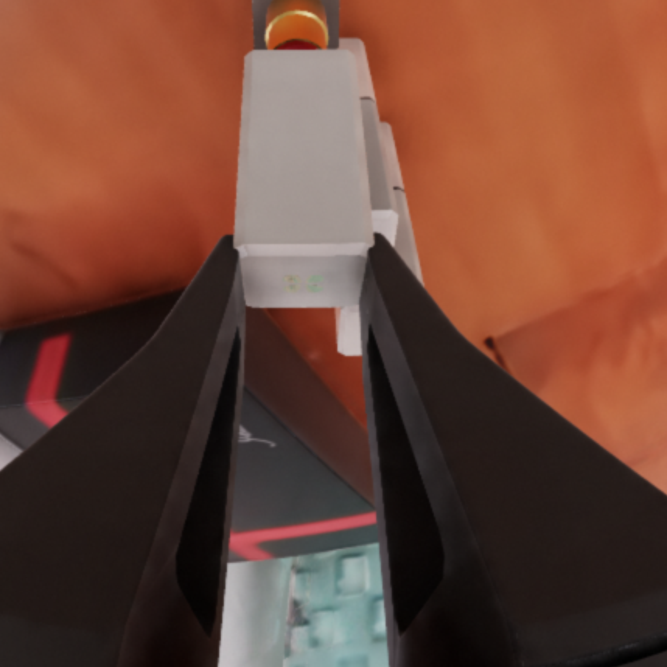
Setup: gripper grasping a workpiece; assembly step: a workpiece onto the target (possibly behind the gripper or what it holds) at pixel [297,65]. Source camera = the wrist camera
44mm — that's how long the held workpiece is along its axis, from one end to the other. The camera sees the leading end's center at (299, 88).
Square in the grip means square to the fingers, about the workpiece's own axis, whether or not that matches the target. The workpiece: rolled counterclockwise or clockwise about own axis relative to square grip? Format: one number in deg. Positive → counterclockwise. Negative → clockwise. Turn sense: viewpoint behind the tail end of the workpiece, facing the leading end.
-0.6
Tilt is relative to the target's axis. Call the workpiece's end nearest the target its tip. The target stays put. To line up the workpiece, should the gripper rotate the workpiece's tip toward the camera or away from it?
Rotate the tip 13.9° away from the camera.
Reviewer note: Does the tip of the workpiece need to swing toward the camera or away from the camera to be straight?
The tip needs to swing 13.9° away from the camera.
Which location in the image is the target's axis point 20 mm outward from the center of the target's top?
(299, 119)
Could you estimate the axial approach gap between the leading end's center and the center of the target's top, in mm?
9.0 mm
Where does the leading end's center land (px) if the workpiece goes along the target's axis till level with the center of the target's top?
(298, 65)
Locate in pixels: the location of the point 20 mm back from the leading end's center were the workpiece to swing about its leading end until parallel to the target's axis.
(301, 148)
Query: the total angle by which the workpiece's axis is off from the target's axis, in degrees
13.9°
